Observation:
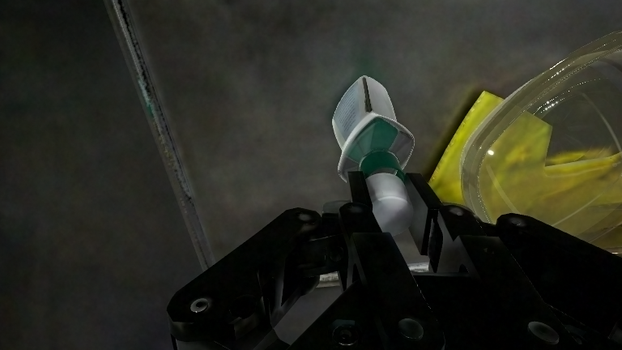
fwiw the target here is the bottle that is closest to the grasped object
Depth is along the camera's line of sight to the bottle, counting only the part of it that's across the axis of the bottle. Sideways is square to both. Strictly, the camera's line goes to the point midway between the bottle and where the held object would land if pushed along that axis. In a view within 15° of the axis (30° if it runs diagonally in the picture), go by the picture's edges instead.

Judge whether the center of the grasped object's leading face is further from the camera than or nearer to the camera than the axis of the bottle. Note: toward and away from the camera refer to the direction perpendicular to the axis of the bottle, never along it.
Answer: Further
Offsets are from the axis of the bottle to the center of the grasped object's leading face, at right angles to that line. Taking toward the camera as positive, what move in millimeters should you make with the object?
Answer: 3.1 mm
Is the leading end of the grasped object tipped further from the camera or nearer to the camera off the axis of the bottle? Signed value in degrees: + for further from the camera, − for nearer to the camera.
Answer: -4.8
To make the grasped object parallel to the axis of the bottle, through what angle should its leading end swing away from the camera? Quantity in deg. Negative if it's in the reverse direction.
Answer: 4.8
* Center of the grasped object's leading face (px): (381, 192)
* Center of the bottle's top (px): (384, 184)
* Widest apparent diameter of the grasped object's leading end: 49 px
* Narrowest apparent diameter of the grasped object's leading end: 38 px
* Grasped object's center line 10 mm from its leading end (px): (384, 205)
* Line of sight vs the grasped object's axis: 37.3 degrees
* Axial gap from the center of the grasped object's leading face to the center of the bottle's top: 1.0 mm
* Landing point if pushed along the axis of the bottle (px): (380, 191)
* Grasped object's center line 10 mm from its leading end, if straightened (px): (384, 204)
